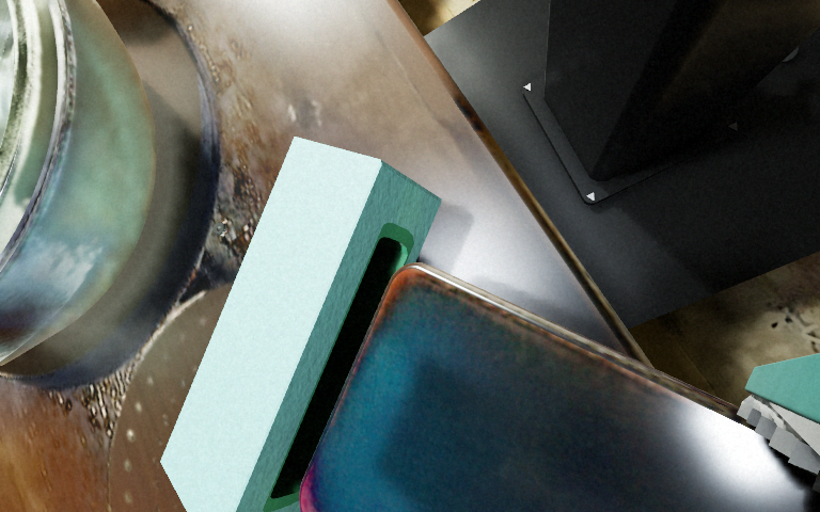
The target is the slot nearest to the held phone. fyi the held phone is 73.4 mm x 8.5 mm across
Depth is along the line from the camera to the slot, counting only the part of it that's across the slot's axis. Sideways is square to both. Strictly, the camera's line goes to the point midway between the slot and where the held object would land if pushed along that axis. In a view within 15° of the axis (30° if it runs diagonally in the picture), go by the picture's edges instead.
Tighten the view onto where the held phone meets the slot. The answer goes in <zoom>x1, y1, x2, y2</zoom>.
<zoom>160, 42, 630, 512</zoom>
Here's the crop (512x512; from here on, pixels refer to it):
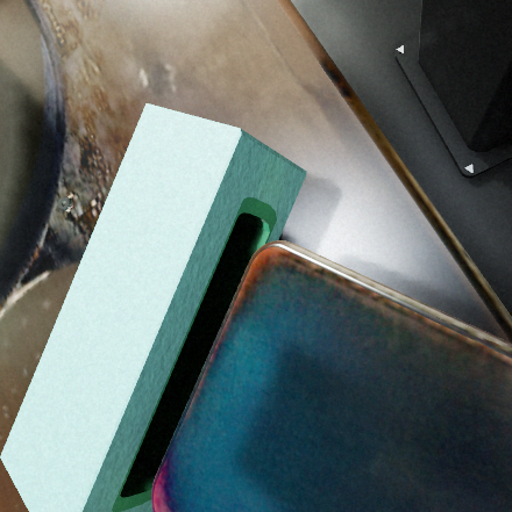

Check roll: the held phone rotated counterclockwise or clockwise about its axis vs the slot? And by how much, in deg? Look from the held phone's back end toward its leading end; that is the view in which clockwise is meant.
1° clockwise

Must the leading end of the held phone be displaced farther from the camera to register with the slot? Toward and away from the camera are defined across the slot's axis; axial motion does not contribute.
Yes

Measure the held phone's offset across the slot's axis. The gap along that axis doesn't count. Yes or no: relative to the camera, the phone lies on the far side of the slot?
No
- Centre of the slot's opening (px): (198, 356)
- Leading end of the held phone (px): (210, 368)
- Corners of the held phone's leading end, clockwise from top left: (253, 243), (272, 249), (169, 485), (144, 492)
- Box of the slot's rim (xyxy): [117, 209, 273, 500]
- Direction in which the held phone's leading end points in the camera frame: [-0.72, -0.33, 0.61]
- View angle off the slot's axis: 53°

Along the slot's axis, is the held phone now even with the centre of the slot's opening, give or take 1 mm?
No
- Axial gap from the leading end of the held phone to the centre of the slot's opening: 6.9 mm
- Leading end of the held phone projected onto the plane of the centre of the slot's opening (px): (193, 354)
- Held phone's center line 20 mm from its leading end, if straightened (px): (268, 415)
